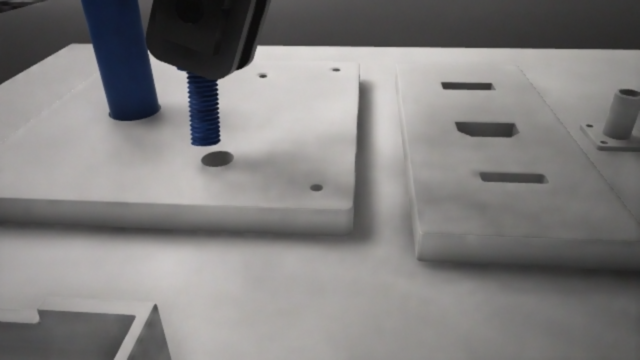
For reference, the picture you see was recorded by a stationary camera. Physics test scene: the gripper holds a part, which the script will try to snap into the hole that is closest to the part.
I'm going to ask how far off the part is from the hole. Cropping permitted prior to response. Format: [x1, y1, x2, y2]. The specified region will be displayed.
[140, 40, 280, 180]
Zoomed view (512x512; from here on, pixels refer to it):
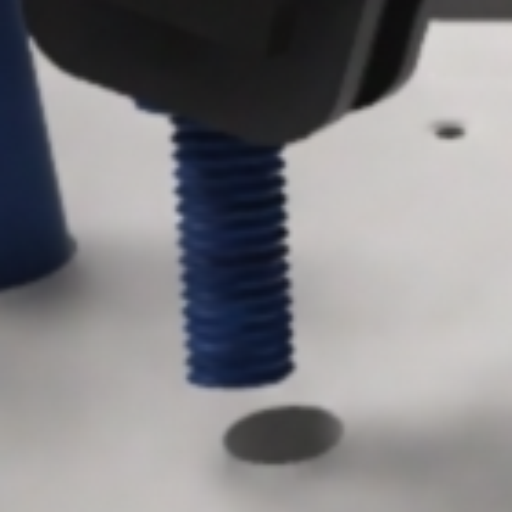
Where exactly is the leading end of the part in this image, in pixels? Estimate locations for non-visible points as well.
(241, 376)
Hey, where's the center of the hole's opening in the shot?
(284, 433)
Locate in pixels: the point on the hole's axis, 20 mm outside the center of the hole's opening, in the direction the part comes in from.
(249, 192)
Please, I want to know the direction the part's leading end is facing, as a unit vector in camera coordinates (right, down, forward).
[-0.02, 0.94, 0.33]
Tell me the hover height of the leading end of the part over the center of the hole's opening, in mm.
5.0 mm
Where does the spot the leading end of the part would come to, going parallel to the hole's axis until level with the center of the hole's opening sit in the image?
(250, 433)
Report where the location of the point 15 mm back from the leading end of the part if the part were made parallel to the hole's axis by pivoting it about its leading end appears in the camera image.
(212, 192)
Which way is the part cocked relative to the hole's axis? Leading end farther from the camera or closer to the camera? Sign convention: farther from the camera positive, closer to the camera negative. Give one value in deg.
-12
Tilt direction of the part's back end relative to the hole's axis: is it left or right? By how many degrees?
right, 5°
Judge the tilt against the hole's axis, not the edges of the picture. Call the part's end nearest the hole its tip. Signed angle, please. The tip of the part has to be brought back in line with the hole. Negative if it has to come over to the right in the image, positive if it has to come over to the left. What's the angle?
-5°
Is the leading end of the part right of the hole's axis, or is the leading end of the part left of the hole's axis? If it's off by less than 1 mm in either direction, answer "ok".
left
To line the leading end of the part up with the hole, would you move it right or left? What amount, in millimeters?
right, 2.6 mm
